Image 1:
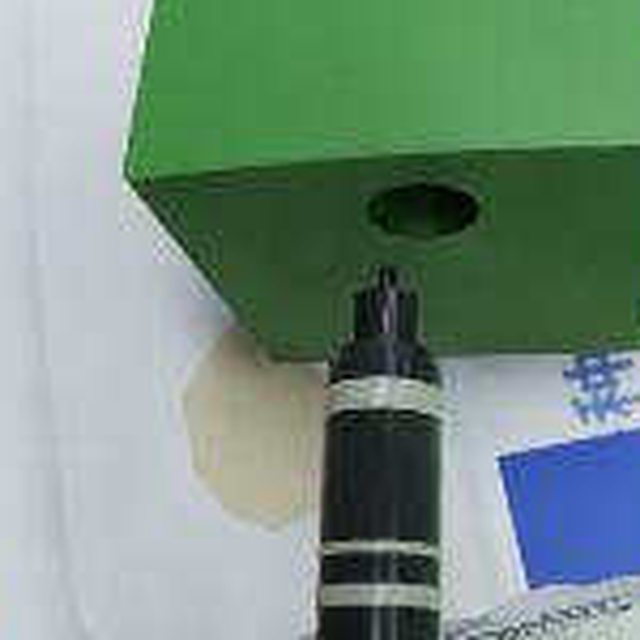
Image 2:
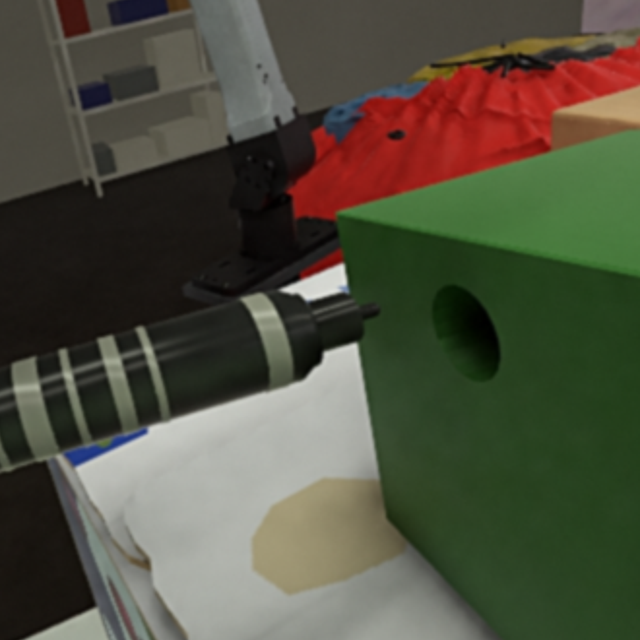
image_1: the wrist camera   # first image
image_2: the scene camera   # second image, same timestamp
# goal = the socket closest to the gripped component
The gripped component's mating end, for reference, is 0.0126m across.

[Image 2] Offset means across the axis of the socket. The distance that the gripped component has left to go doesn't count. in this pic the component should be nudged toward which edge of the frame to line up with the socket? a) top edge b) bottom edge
b
